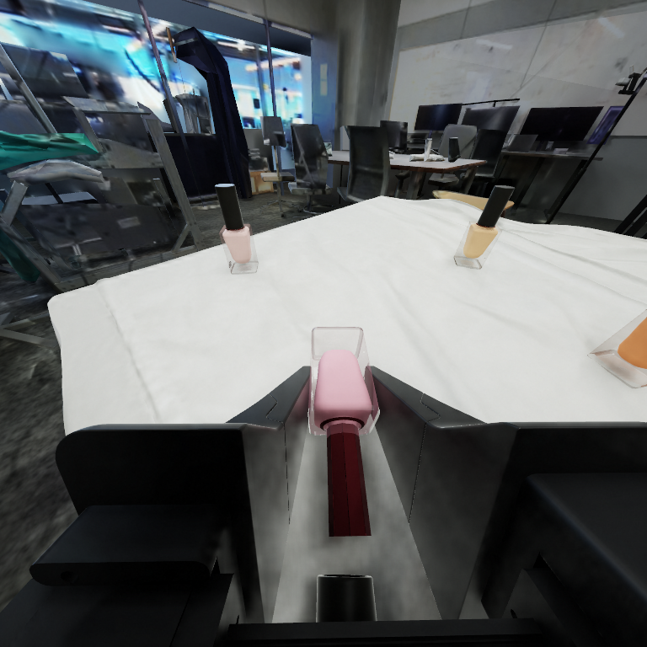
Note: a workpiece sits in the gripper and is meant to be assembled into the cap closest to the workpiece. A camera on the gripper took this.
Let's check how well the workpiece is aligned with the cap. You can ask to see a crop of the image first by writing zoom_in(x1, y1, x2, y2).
zoom_in(250, 380, 470, 600)
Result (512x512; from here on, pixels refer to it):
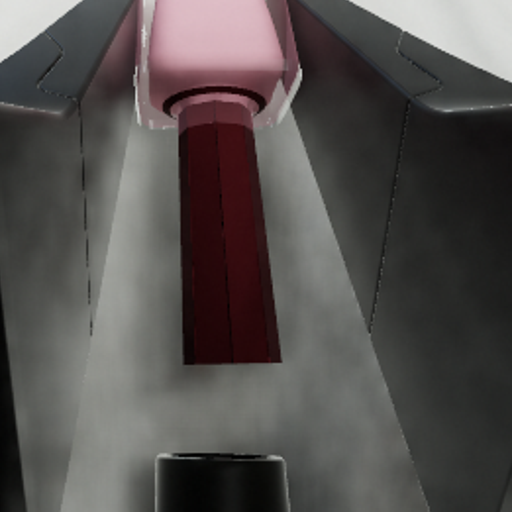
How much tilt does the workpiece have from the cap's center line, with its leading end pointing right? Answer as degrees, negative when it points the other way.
1
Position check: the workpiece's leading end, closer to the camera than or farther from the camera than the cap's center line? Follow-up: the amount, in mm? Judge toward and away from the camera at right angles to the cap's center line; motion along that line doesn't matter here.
Can't tell exactly from this view: probably between 25 mm closer and 3 mm closer. A closer look or another angle would help.
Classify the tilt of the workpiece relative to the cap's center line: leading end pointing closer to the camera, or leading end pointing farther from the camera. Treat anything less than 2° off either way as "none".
farther
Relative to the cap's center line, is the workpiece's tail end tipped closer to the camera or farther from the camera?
closer
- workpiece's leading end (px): [232, 363]
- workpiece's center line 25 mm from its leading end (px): [217, 150]
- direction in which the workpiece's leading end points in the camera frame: [0.01, 0.71, -0.71]
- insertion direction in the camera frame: [-0.01, 0.67, -0.75]
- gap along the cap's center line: 8 mm
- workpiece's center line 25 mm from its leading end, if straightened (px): [220, 153]
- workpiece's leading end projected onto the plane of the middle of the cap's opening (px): [238, 460]
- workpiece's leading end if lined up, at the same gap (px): [216, 369]
